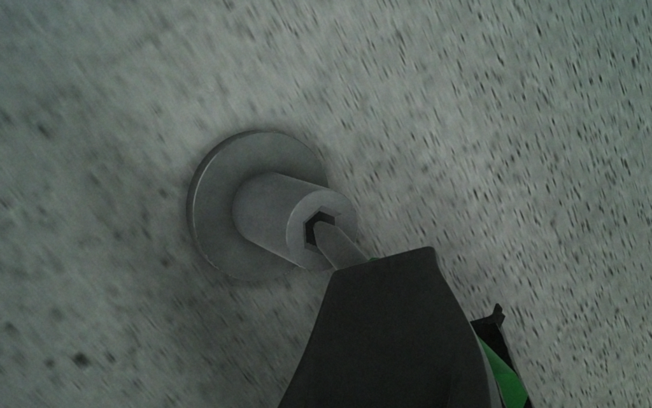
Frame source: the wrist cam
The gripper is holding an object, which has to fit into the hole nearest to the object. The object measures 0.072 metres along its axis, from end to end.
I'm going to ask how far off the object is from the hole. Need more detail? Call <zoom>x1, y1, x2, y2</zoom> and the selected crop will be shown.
<zoom>240, 150, 380, 290</zoom>
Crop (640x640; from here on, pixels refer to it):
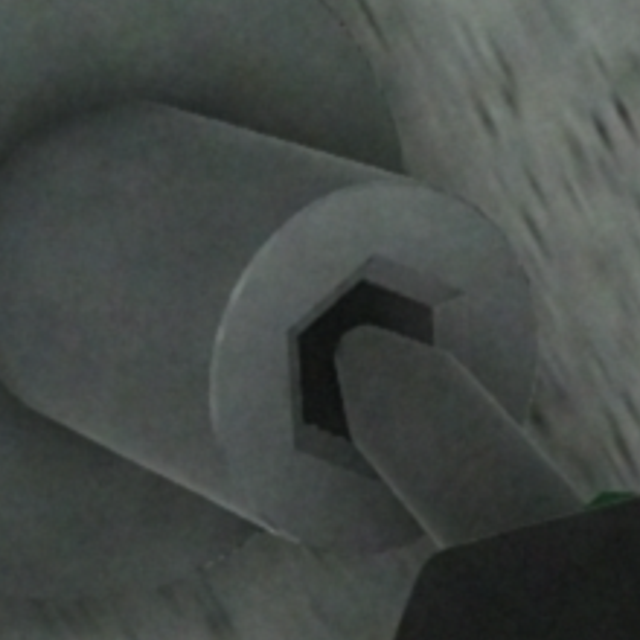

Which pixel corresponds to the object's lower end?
(359, 349)

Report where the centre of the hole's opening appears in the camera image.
(382, 370)

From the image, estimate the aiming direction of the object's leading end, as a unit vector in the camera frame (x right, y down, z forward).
[-0.38, -0.40, 0.83]

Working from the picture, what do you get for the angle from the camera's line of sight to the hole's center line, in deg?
34°

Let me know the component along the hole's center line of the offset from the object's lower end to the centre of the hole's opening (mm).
6.1 mm

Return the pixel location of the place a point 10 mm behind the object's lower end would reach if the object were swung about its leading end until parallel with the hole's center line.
(458, 387)

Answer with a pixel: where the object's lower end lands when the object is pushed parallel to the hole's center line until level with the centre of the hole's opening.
(304, 327)

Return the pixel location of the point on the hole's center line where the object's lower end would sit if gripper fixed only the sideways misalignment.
(438, 393)

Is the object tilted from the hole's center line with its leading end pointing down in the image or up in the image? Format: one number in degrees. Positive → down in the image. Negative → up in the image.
-15

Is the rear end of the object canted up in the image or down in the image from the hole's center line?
down

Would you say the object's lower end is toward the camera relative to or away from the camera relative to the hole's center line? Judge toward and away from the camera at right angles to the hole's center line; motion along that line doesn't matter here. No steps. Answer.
toward

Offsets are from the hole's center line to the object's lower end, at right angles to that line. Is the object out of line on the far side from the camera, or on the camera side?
On the camera side, 6.0 mm.

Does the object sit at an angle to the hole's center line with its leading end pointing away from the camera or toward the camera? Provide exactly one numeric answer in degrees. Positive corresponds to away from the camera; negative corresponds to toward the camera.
2
